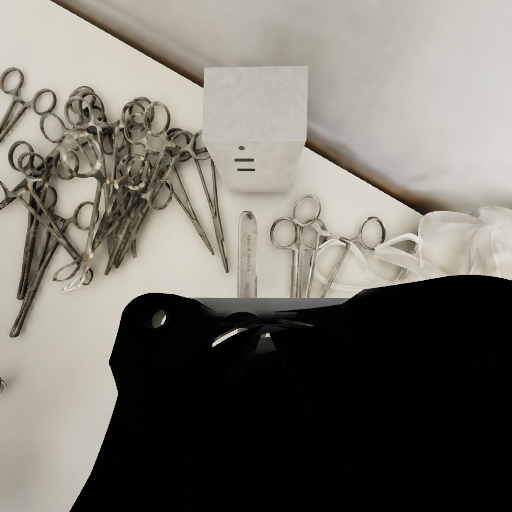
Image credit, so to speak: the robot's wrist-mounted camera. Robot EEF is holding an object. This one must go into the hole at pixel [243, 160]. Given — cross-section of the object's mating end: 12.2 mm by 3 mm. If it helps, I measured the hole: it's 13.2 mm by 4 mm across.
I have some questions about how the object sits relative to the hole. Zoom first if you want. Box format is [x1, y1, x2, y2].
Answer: [160, 130, 330, 300]
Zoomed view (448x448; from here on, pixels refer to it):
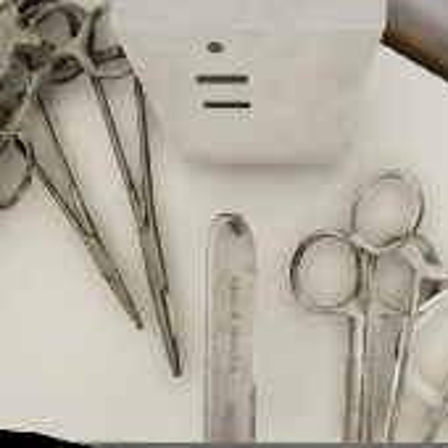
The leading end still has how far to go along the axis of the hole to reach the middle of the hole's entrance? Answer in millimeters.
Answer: 34.1 mm
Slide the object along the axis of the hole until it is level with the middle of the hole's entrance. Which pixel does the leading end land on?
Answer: [236, 74]
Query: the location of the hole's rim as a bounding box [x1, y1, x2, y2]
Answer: [193, 74, 248, 83]
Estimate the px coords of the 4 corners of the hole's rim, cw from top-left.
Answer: [193, 74], [247, 75], [248, 83], [196, 83]
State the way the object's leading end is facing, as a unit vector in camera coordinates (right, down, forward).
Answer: [0.01, -1.00, 0.09]
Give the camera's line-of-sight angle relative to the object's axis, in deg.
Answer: 71
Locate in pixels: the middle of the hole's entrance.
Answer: [221, 79]
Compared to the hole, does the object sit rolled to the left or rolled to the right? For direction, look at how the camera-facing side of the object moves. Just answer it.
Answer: Right
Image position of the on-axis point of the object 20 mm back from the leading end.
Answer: [231, 297]
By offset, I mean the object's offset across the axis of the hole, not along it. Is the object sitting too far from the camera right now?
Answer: No
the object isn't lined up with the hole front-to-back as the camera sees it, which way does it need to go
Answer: back, away from the camera
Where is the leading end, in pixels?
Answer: [232, 215]
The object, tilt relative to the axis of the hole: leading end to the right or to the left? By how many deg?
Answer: 1° left
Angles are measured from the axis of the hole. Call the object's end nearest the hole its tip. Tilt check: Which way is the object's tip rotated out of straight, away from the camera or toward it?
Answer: The tip is rotated 4° away from the camera.
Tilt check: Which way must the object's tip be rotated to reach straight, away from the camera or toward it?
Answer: The tip must be rotated 4° toward the camera.
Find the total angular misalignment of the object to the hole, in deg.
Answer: 5
